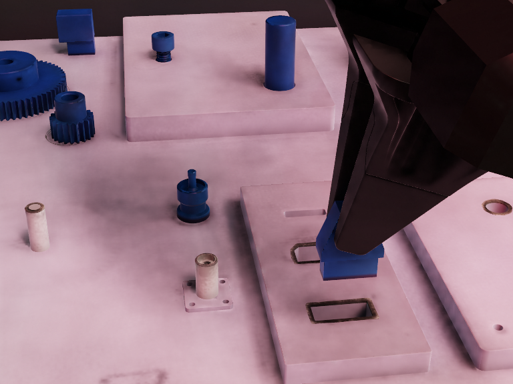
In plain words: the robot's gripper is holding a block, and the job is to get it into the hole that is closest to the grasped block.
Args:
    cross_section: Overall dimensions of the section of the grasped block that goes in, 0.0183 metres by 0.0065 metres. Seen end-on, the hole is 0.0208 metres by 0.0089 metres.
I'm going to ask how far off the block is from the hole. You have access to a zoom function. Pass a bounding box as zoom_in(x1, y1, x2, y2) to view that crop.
zoom_in(280, 230, 400, 350)
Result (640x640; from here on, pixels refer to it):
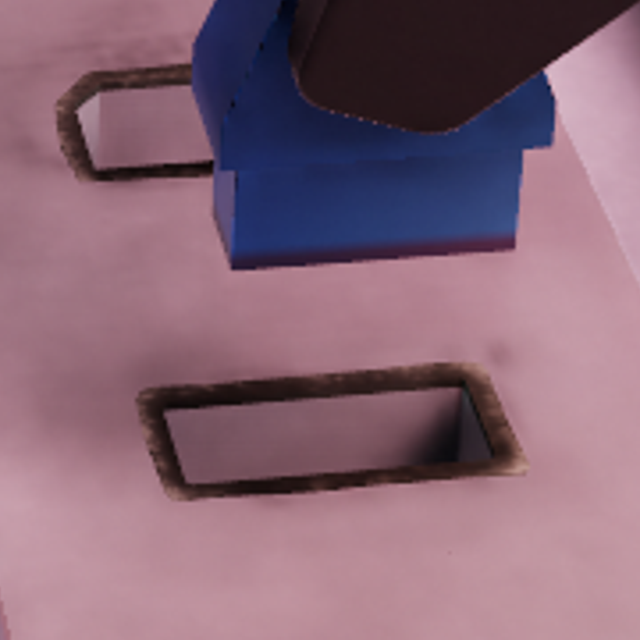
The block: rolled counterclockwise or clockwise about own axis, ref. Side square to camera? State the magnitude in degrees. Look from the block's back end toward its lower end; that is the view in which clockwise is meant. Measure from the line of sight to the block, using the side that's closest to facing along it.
Counterclockwise, 15°
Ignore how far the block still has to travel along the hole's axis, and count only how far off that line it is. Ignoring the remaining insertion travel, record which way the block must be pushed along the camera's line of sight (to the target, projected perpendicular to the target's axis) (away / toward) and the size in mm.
Away, 1.6 mm
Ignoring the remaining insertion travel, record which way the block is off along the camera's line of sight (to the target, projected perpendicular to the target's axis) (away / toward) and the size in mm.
Toward, 1.6 mm
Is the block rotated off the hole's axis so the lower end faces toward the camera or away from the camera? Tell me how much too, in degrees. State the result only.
0°
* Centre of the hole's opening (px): (327, 431)
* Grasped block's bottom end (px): (362, 231)
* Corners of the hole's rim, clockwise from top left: (159, 402), (465, 376), (499, 460), (185, 486)
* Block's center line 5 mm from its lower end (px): (367, 166)
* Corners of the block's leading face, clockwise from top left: (211, 212), (491, 191), (516, 250), (230, 271)
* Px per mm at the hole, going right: 15.3
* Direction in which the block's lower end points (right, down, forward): [0.00, 0.86, 0.50]
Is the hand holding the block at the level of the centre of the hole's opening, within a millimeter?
No
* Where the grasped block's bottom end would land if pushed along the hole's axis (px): (347, 447)
